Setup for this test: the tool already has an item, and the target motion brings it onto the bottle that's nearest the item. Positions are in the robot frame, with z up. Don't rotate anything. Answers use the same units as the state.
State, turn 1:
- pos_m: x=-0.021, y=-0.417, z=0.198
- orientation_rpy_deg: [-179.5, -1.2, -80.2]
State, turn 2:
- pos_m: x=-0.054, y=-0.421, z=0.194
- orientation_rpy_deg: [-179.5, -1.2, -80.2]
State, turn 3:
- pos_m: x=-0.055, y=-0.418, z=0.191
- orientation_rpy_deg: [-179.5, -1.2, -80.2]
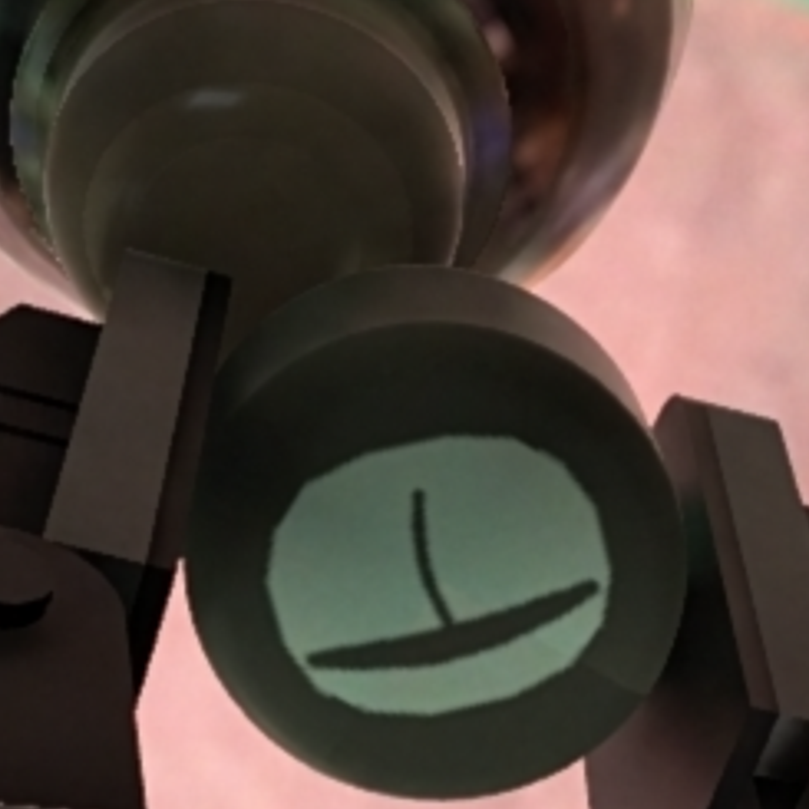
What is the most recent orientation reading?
[-179.5, -1.2, -80.2]

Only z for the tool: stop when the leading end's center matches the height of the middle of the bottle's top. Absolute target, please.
x=-0.055, y=-0.418, z=0.185

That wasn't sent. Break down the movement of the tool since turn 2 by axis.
x=-0.001, y=0.003, z=-0.003

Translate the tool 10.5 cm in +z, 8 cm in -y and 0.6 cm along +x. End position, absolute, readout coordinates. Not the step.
x=-0.049, y=-0.498, z=0.296
